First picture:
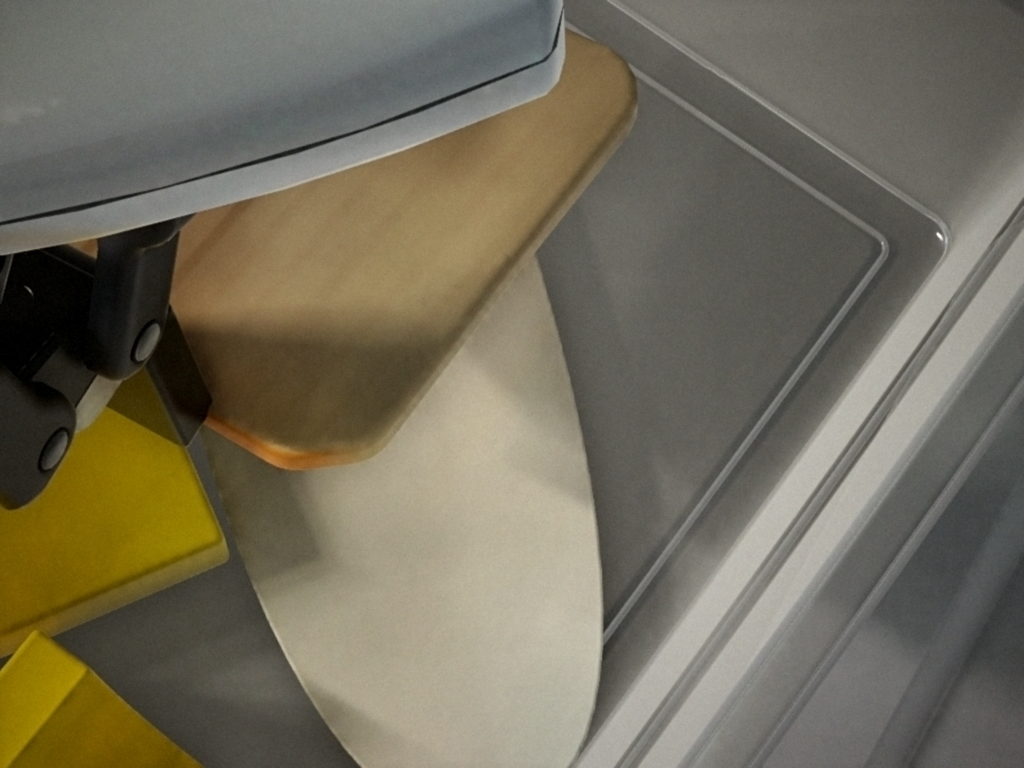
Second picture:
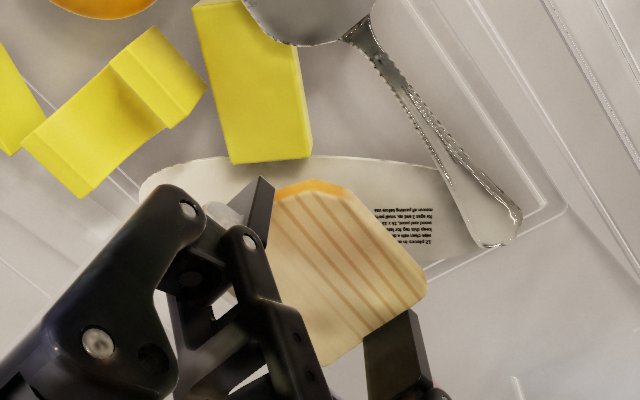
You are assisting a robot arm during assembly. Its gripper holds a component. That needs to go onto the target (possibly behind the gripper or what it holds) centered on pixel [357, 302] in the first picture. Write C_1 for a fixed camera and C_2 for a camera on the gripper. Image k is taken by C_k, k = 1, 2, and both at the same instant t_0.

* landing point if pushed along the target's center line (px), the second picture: (325, 207)
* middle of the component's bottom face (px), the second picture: (316, 267)
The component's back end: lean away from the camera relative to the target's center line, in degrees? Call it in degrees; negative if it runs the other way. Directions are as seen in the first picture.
1
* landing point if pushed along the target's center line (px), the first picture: (331, 280)
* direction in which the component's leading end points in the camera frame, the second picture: [0.07, -0.53, 0.85]
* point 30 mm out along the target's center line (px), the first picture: (349, 235)
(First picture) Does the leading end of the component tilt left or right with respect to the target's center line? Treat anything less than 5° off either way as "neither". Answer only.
neither
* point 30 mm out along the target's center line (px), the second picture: (308, 256)
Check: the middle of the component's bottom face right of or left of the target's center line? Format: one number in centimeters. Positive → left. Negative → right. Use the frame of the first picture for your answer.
0.3
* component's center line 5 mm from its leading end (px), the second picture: (315, 276)
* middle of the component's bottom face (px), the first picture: (318, 186)
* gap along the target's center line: 4.0 cm
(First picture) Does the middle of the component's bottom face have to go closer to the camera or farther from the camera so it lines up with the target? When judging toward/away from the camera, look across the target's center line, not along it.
closer
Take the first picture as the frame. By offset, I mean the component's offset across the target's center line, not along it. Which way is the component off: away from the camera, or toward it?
away
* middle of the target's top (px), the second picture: (315, 212)
